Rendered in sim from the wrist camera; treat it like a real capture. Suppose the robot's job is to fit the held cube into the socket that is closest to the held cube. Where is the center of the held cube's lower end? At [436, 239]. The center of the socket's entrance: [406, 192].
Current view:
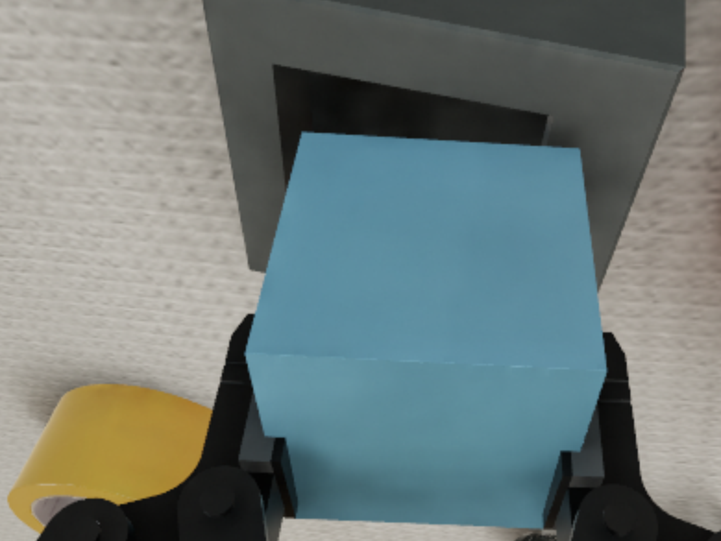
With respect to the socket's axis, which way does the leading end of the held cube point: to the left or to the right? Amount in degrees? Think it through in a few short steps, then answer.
Leading end at [436, 239]
50 mm back along its center line: [423, 456]
If it were straight, that would be at [380, 460]
The difference has a component of 39.6 px to the right
At about 6.09 px/mm, that's 39.6 / 6.09 = 6.5 mm
Its back end leans asin(6.5 / 50) = 7° that way, so its leading end points to the left
Answer: 7° left
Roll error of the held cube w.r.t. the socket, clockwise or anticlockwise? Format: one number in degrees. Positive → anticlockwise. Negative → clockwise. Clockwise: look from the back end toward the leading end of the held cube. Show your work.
Across its leading end, its midline runs from [312, 232] to [558, 246]
Matched to the socket, that would run from [312, 228] to [557, 250]
So it's rolled about 3° anticlockwise
Answer: 3
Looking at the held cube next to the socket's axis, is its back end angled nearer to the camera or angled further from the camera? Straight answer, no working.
Nearer
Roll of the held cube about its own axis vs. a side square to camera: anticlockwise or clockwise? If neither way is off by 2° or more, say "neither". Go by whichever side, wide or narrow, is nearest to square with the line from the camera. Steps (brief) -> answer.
Across its leading end, its midline runs from [312, 232] to [558, 246]
Square to the camera, that would run from [312, 232] to [558, 247]
So it's rolled about 0°
Answer: neither
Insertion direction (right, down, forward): [0.17, -0.78, 0.60]
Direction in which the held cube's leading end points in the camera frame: [0.02, -0.76, 0.65]
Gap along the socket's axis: 12.2 mm
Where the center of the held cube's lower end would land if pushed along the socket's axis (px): [446, 197]
